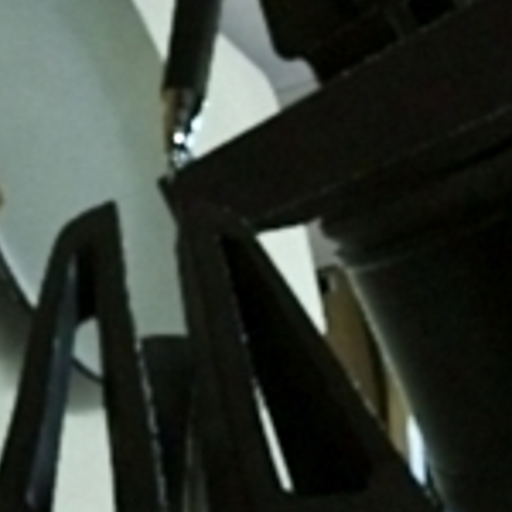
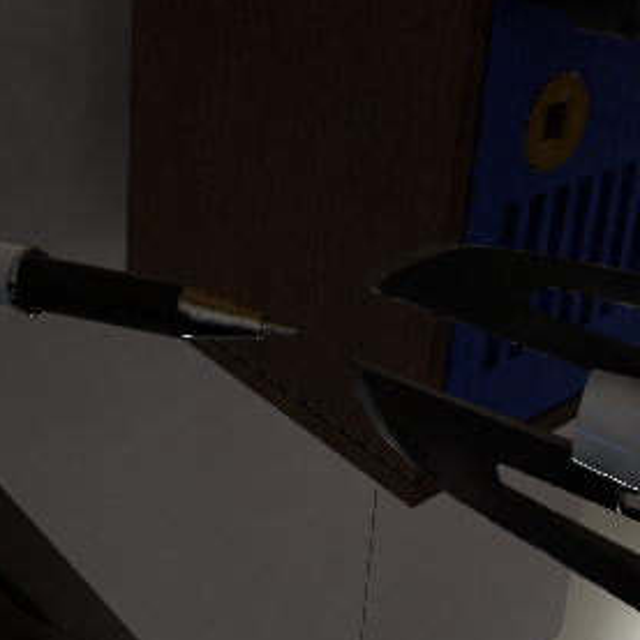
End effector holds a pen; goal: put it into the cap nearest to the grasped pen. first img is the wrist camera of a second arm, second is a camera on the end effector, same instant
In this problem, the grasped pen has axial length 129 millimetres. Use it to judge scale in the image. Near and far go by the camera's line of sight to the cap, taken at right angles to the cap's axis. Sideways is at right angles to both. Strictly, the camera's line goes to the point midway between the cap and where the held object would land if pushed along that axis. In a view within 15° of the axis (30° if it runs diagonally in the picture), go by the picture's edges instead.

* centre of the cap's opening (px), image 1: (160, 345)
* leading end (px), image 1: (170, 183)
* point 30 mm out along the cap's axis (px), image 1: (146, 123)
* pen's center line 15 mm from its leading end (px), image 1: (185, 85)
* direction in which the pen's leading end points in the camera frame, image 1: [-0.18, 0.88, -0.43]
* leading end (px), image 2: (300, 333)
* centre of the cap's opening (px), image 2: (587, 414)
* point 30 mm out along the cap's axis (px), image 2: (260, 288)
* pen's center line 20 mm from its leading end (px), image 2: (136, 301)
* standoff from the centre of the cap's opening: 23.1 mm
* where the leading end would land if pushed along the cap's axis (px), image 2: (571, 446)
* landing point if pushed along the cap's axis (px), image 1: (181, 354)
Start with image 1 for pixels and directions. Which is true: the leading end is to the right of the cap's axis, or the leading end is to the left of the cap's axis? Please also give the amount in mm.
2.5 mm right
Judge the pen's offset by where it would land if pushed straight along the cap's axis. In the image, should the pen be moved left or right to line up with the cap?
Left
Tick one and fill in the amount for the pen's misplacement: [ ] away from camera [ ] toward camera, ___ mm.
Away from camera, 4.1 mm
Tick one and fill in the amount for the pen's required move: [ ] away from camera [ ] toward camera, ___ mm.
Toward camera, 4.1 mm
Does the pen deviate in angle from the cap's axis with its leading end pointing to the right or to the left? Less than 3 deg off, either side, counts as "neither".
left
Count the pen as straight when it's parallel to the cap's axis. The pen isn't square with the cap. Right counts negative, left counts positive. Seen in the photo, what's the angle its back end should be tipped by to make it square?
12°
